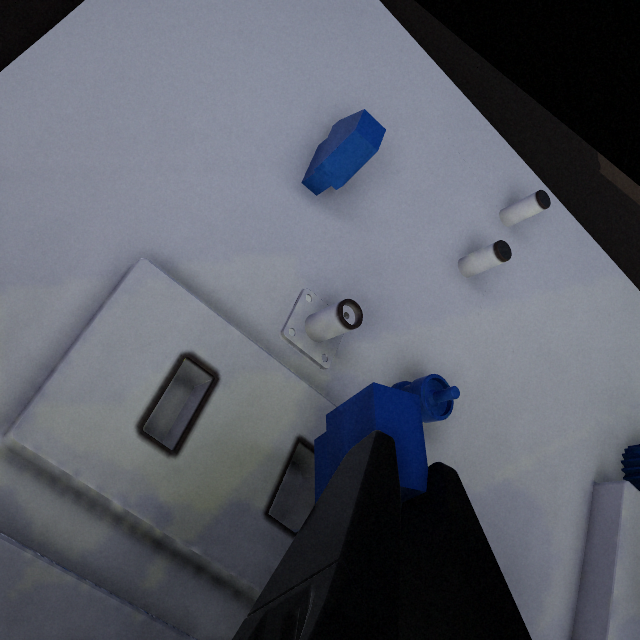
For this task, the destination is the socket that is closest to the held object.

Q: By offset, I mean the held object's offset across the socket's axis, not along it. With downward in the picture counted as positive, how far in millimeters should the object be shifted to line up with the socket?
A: +1.5 mm
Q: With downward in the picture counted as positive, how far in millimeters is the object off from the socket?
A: -1.5 mm
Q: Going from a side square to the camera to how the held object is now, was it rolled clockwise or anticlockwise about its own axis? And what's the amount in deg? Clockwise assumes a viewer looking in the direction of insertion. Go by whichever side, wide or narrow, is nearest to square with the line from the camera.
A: Clockwise, 33°
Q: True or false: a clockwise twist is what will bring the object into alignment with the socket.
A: True
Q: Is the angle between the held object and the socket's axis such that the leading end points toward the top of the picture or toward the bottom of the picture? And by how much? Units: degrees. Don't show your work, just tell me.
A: Down, 12°
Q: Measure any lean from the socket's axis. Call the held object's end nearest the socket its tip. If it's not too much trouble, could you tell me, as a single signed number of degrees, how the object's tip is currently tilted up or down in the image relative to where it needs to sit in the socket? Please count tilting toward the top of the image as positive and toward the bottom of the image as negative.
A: -12°
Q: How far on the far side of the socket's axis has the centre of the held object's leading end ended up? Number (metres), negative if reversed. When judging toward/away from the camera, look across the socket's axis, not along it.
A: -0.0020
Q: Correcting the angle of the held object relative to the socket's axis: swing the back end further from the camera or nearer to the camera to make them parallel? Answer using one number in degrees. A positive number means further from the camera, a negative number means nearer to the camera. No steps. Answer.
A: 1
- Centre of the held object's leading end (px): [329, 477]
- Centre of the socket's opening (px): [302, 488]
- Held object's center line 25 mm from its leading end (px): [397, 438]
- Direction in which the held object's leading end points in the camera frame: [-0.53, 0.48, 0.70]
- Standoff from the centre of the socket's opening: 0.0139 m
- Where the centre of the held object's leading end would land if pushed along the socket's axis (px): [294, 483]
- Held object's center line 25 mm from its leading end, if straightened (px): [406, 464]
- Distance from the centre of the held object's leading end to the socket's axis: 0.0025 m
